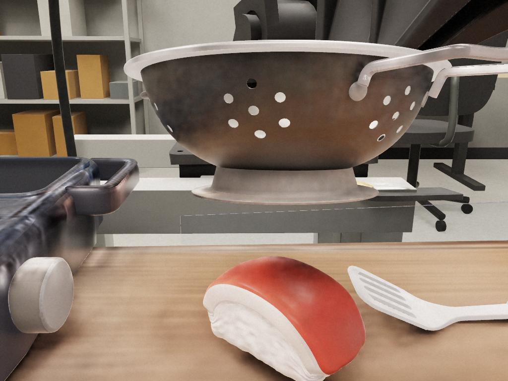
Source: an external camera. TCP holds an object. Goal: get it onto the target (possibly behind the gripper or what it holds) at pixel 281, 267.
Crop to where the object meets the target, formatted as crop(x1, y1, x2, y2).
crop(160, 50, 470, 360)
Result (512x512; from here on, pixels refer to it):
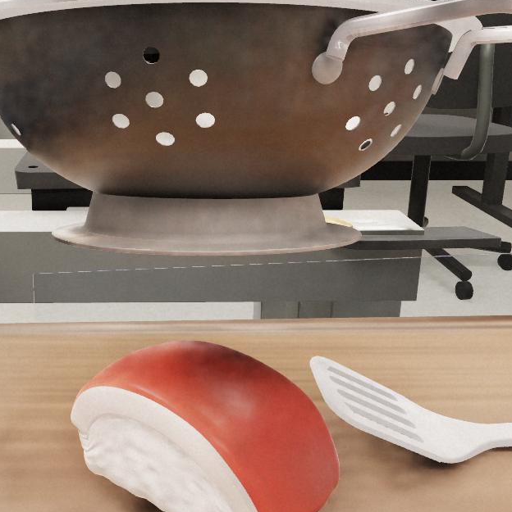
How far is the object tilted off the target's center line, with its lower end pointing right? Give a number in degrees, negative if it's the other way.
1
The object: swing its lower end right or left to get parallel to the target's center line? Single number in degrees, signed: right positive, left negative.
-1
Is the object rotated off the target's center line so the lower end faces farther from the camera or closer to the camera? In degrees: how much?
10 degrees closer
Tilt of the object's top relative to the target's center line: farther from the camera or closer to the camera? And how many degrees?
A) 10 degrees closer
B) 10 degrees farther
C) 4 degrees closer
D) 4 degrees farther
B
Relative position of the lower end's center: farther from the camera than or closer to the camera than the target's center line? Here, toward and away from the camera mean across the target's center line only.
Closer
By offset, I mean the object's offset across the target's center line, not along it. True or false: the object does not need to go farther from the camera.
False
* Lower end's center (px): [204, 235]
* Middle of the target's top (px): [200, 358]
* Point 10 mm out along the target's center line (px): [201, 315]
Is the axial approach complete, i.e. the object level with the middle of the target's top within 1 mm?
No
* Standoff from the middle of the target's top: 28.4 mm
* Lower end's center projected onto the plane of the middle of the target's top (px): [201, 363]
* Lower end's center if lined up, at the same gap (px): [203, 231]
